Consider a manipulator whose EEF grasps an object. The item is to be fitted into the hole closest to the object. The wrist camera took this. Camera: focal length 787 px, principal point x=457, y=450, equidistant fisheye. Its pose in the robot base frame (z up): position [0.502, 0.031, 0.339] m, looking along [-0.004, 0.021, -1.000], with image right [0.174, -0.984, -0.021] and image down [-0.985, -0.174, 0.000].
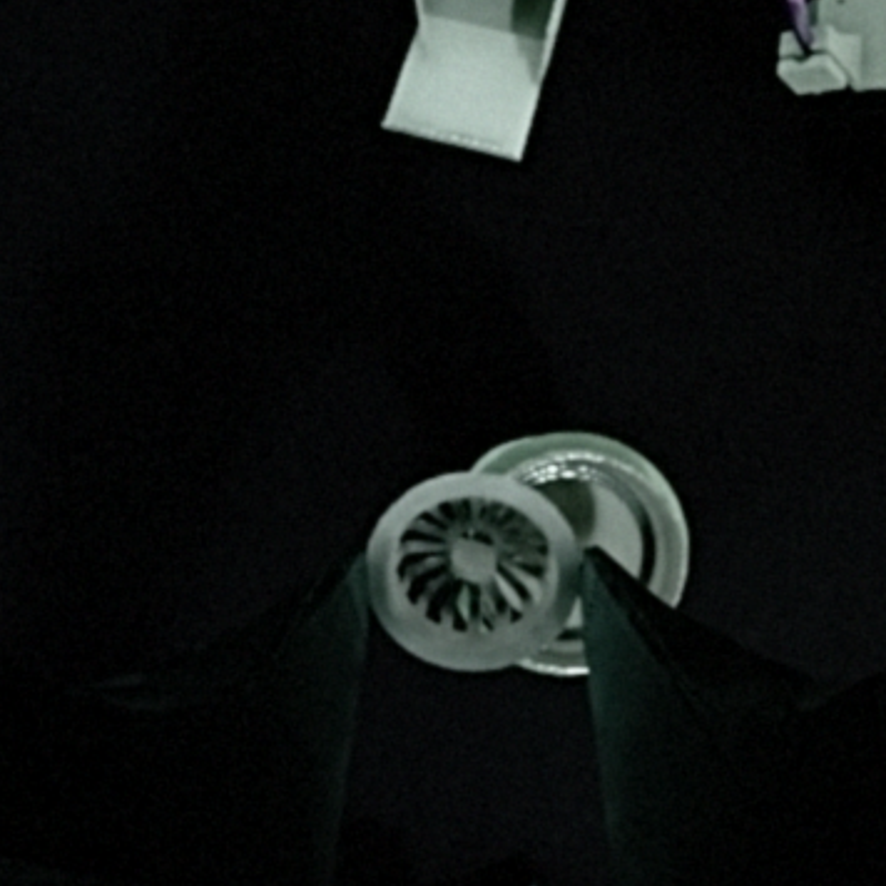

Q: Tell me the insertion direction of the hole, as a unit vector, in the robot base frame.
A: [0.00, 0.00, -1.00]

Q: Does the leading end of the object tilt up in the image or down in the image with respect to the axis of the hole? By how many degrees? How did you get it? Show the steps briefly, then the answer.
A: Leading end at x=475, y=545
10 mm back along its center line: x=473, y=563
If it were straight, that would be at x=475, y=551
The difference has a component of 13.2 px down in the image
At about 4.9 px/mm, that's 13.2 / 4.9 = 2.7 mm
Its back end leans asin(2.7 / 10) = 16° that way, so its leading end points up in the image
Answer: 16 degrees up

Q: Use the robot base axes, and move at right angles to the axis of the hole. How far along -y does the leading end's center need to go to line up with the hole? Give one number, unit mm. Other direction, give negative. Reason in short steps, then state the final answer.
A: Move right ≈ 23.1 mm, along [0.17, -0.98, 0.00]
Move down in the image ≈ 5.5 mm, along [-0.98, -0.17, 0.00]
y: 23.1 × -0.98 + 5.5 × -0.17 = -23.6 mm
Answer: 23.6

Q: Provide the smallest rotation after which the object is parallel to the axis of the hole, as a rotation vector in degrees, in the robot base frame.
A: [-1, 16, 0]

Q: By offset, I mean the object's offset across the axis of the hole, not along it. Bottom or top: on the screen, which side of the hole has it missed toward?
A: top

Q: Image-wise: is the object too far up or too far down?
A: Too far up

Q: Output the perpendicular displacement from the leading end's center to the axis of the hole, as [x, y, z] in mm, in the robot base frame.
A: [-1.4, -23.7, 0.0]

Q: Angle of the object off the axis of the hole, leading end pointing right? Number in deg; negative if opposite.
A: 2
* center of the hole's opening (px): x=578, y=565
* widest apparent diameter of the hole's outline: 212 px
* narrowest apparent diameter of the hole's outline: 204 px
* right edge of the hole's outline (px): x=681, y=563
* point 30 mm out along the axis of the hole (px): x=598, y=588

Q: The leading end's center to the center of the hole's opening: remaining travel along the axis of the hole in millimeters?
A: Hard to tell when looking along the axis: probably 0 to 10 mm. A side view would help.
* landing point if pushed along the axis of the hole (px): x=475, y=541
